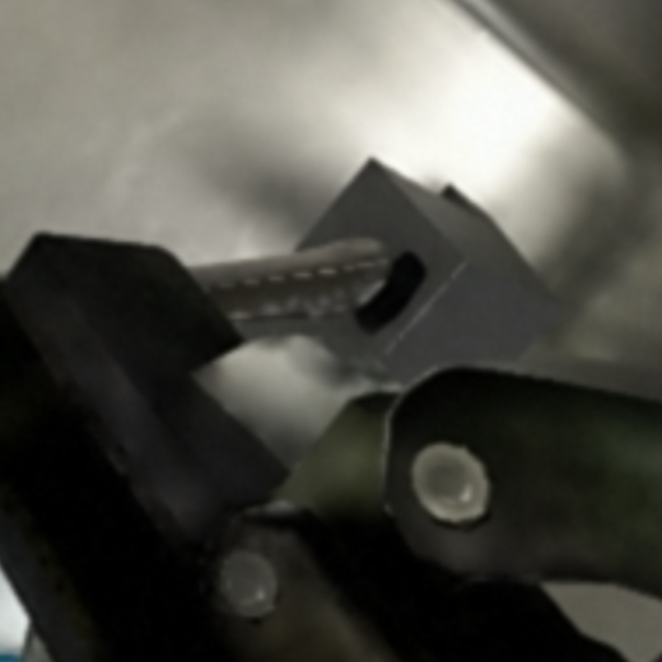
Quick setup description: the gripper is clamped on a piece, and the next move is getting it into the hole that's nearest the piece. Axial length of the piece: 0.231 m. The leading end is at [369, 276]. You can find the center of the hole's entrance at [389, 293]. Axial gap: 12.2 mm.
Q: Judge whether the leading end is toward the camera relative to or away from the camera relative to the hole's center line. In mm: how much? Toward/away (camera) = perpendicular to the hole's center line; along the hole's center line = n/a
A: toward, 1.8 mm
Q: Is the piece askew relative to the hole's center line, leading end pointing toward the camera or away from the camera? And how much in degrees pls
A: away, 21°
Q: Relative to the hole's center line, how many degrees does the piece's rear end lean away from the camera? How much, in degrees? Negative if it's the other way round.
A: -21
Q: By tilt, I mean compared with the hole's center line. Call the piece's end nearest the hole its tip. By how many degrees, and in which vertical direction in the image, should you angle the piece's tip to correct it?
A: 9° down
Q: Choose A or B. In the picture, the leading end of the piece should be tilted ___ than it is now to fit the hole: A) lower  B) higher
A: A
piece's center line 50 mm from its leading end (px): [279, 287]
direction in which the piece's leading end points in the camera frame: [0.31, -0.03, 0.95]
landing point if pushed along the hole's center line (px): [398, 287]
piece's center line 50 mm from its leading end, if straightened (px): [220, 218]
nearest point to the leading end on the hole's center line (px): [361, 282]
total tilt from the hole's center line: 23°
